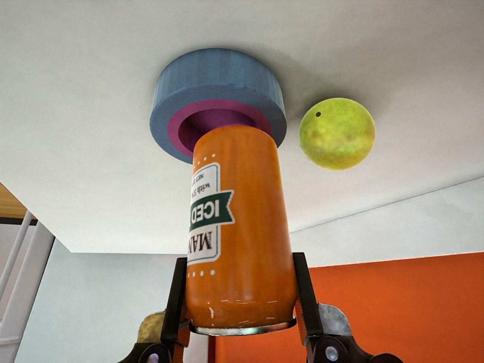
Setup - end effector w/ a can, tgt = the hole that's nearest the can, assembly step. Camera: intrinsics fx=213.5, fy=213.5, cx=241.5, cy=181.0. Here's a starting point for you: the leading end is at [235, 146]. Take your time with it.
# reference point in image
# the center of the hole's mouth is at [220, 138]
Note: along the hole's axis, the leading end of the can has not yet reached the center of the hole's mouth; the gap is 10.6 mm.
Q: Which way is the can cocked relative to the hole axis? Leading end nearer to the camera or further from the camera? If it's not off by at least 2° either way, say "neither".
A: neither
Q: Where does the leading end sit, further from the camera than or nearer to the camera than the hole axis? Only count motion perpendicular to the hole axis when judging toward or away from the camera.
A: Nearer
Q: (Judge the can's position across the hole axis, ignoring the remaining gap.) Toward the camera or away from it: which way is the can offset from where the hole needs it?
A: Toward
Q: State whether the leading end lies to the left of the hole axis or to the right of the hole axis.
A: Right
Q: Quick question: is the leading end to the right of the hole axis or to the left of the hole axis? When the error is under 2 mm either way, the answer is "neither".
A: Right
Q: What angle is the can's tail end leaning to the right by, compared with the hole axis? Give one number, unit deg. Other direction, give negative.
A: 0
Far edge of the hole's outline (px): [221, 159]
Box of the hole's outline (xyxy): [178, 108, 260, 159]
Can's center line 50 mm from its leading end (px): [238, 215]
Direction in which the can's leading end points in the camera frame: [-0.05, -0.90, 0.43]
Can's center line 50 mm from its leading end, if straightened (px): [237, 215]
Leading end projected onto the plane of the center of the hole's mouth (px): [234, 134]
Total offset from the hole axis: 11.5 mm
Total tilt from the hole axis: 1°
